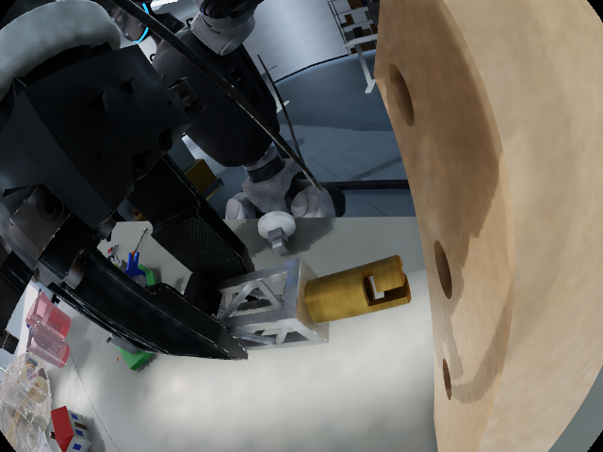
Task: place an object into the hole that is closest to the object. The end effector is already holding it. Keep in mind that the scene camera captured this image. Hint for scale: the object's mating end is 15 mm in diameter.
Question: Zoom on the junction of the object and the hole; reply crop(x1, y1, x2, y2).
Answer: crop(170, 90, 490, 410)
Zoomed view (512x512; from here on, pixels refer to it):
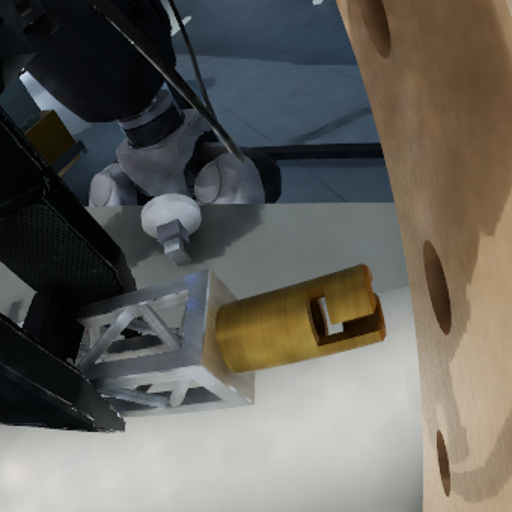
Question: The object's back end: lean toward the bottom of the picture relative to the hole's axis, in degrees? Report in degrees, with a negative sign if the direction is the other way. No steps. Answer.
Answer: 3.0
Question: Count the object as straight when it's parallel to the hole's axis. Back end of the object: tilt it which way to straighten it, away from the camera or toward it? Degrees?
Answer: Toward the camera, 7.1°
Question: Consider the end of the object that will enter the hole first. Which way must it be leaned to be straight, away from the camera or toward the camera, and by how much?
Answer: Away from the camera, 7.1°
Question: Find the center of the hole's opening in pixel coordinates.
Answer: (436, 287)
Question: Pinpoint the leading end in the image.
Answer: (377, 300)
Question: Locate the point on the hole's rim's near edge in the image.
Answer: (447, 284)
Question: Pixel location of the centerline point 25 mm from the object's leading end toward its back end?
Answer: (255, 333)
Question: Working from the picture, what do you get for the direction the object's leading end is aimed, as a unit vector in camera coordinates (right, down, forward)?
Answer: [0.86, -0.32, -0.39]
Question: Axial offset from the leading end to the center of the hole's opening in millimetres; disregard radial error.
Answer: 12 mm
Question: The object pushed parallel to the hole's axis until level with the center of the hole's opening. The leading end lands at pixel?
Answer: (438, 285)
